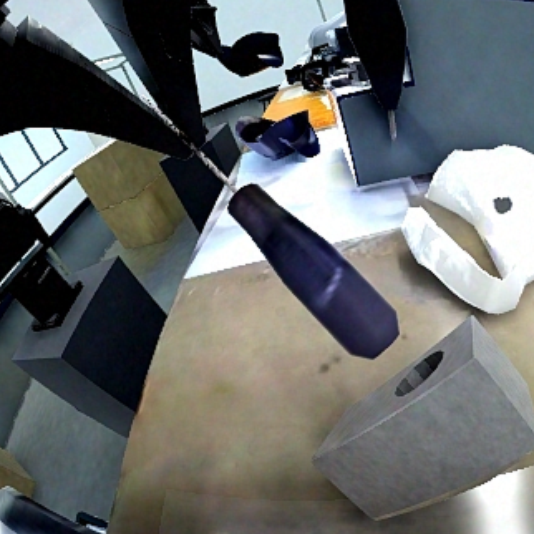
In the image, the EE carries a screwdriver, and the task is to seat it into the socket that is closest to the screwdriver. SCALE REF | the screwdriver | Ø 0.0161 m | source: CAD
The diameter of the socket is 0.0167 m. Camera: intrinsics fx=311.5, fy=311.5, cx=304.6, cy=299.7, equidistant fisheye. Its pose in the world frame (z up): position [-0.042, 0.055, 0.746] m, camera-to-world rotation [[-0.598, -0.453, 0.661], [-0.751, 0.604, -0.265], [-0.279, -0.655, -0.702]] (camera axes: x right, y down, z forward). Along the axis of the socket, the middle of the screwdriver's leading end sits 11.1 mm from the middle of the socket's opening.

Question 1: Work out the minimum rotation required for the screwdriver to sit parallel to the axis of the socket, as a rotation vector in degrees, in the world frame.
[0, -2, 1]
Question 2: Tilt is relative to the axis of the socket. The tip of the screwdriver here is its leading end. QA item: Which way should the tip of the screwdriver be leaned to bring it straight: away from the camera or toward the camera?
The tip should be leaned 2° away from the camera.
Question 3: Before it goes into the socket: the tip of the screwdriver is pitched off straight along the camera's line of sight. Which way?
Toward the lens
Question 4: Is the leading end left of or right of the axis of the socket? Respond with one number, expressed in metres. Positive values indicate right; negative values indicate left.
-0.0017
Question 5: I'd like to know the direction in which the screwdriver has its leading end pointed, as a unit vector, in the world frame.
[-0.84, -0.02, -0.53]
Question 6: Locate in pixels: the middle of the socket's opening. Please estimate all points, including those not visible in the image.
(418, 373)
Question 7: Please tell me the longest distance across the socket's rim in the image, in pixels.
65 px
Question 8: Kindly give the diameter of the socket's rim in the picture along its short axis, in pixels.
17 px
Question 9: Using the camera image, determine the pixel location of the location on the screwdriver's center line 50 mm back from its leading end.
(257, 212)
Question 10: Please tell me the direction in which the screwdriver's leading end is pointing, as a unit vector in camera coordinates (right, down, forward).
[0.67, 0.72, -0.18]
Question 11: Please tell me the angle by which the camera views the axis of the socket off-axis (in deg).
74 degrees
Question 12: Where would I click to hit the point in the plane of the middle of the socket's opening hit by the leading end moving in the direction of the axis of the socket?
(414, 378)
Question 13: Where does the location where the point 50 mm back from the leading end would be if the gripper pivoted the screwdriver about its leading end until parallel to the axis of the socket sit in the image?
(255, 210)
